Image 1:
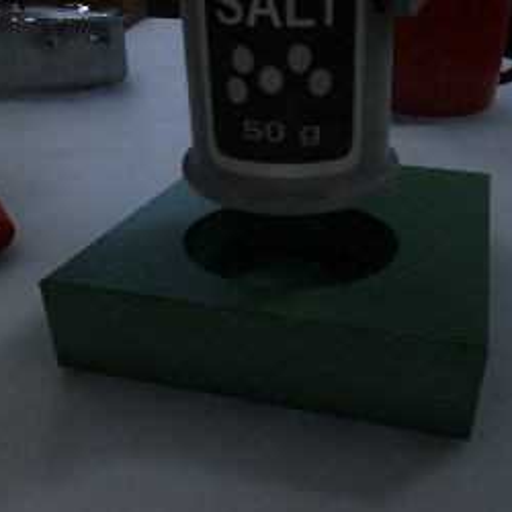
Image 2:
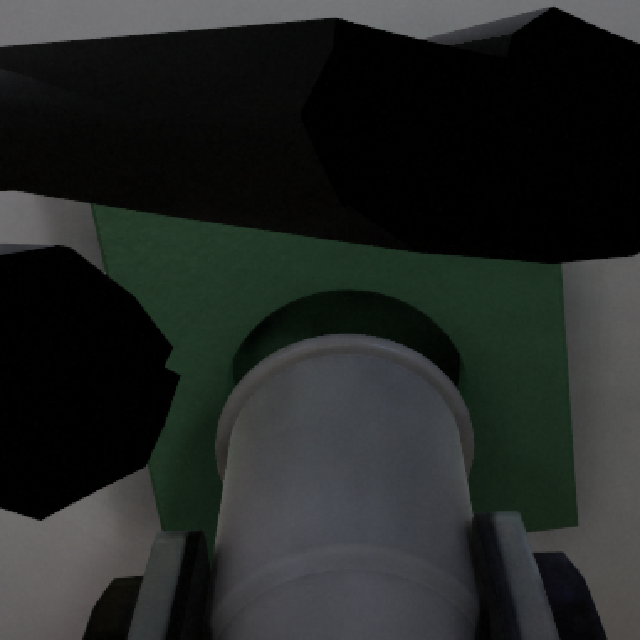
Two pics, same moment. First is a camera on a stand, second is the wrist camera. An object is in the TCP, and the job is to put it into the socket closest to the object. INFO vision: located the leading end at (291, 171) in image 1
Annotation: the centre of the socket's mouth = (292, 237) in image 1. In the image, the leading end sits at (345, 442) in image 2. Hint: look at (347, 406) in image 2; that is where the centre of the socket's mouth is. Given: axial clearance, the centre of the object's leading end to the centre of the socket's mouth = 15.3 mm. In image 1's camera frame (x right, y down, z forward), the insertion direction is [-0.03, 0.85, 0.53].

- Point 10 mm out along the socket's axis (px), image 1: (292, 195)
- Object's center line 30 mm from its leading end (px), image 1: (288, 20)
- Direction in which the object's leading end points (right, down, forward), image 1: [-0.01, 0.80, 0.60]
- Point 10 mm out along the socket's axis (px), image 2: (347, 430)
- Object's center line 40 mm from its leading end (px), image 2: (347, 606)
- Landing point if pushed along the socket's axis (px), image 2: (345, 404)
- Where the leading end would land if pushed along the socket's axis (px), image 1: (291, 236)
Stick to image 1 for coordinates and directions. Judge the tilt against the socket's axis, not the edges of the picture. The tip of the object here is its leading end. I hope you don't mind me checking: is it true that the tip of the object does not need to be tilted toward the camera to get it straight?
No
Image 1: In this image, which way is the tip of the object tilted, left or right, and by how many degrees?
Right, 2 degrees
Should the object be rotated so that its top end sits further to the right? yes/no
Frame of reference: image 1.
yes
